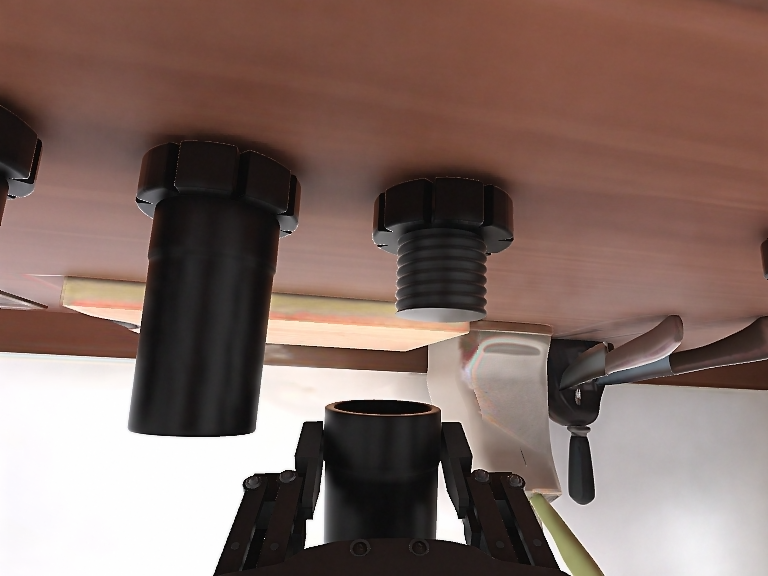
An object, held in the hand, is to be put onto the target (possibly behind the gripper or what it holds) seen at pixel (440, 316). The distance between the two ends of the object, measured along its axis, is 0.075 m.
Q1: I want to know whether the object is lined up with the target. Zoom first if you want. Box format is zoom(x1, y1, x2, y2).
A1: zoom(150, 196, 530, 576)
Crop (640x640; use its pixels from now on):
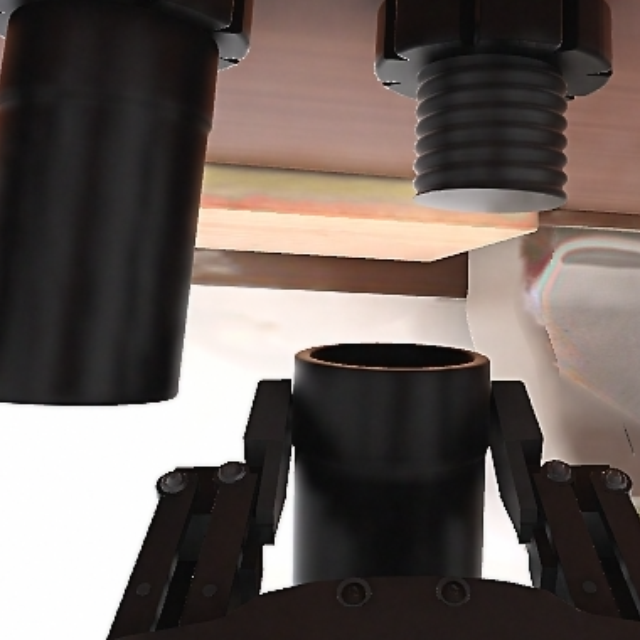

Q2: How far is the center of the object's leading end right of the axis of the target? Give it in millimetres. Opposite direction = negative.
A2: -20.7

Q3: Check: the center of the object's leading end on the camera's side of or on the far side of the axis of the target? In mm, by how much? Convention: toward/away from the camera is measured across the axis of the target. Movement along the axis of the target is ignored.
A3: Can't tell exactly from this view: somewhere between 4.0 mm to the camera's side and 7.0 mm to the far side. A closer look or another angle would help.

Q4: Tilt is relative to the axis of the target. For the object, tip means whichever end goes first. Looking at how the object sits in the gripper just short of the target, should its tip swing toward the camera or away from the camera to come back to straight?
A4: Its tip should swing 6° away from the camera.
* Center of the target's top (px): (488, 202)
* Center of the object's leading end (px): (392, 354)
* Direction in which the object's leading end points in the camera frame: [0.02, -0.99, 0.10]
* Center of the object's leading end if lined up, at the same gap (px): (486, 358)
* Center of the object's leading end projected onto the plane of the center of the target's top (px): (399, 198)
